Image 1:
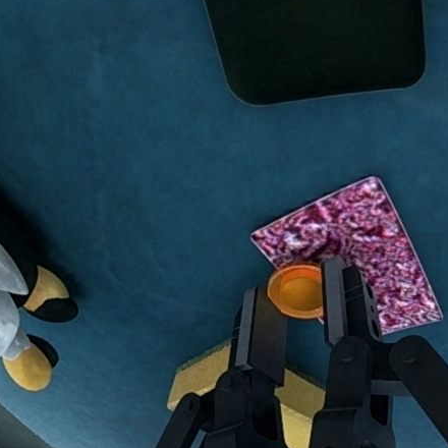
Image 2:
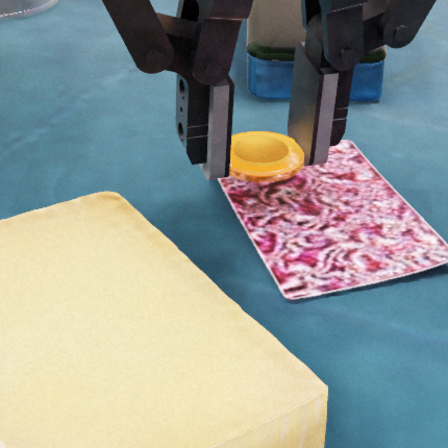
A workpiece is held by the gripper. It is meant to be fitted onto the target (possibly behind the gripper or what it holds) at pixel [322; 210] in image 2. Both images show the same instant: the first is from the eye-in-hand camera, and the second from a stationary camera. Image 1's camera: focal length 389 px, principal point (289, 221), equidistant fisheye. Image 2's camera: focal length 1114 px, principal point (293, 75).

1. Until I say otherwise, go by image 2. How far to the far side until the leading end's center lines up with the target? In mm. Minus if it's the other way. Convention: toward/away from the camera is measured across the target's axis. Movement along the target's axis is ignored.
-8.6
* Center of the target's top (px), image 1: (357, 277)
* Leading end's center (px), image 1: (304, 286)
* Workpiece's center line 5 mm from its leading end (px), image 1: (304, 295)
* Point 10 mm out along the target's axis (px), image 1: (357, 293)
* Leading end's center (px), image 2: (260, 163)
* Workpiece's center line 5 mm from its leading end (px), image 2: (260, 150)
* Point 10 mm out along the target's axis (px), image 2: (323, 183)
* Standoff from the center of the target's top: 12.2 mm
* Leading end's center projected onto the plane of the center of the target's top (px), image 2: (259, 194)
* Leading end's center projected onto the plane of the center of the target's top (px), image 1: (306, 266)
